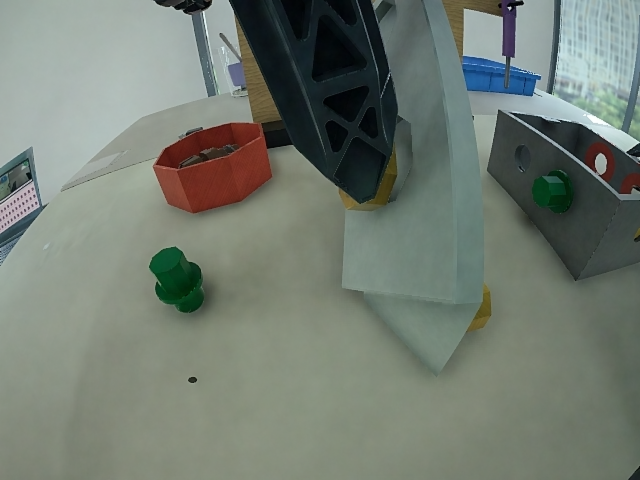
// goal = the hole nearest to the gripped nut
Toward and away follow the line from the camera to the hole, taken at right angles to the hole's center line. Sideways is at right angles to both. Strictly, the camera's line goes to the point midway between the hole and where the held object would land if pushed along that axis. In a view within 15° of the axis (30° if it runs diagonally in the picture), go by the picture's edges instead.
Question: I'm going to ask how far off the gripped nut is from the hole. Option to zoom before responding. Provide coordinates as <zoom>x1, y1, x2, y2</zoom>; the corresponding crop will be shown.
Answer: <zoom>280, 70, 520, 310</zoom>
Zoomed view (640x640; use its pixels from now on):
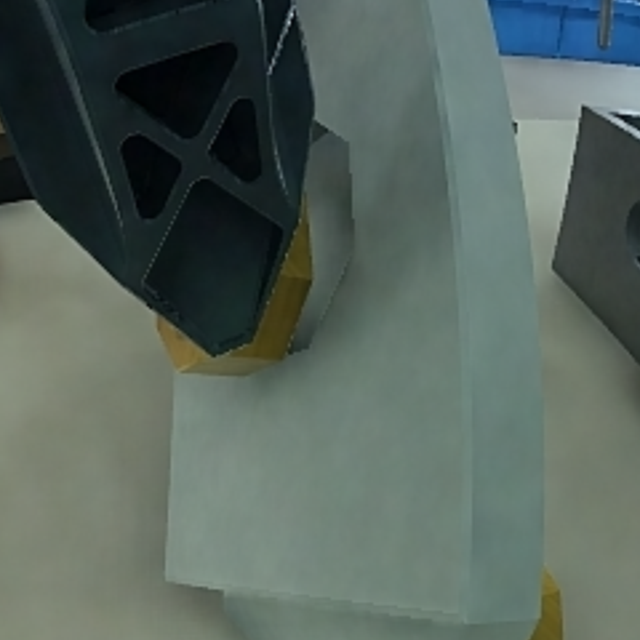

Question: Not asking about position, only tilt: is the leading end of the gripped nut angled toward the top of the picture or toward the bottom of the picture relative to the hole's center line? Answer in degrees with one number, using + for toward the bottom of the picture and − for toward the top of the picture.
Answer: -5

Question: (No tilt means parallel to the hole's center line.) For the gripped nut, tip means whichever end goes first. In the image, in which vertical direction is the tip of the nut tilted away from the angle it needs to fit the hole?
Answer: Up

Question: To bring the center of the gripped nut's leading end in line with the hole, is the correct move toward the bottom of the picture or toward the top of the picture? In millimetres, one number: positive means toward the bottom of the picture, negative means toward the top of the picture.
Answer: -4.6

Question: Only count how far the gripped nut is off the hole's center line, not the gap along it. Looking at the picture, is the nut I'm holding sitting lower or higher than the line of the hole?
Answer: lower

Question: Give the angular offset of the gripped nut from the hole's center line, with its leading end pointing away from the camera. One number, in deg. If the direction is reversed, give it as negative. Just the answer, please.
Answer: -2

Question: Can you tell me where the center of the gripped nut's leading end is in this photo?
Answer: [259, 270]

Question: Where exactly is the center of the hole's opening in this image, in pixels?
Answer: [278, 239]

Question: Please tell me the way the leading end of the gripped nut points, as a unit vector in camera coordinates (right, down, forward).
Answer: [0.96, 0.03, 0.27]

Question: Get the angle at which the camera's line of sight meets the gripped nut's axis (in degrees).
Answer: 64 degrees

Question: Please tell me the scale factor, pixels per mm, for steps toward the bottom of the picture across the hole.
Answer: 7.4

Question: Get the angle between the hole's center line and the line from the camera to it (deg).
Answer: 61 degrees

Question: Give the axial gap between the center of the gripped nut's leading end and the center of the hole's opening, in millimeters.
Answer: 1.6 mm

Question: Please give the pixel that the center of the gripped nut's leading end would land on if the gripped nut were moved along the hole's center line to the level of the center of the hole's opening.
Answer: [270, 272]
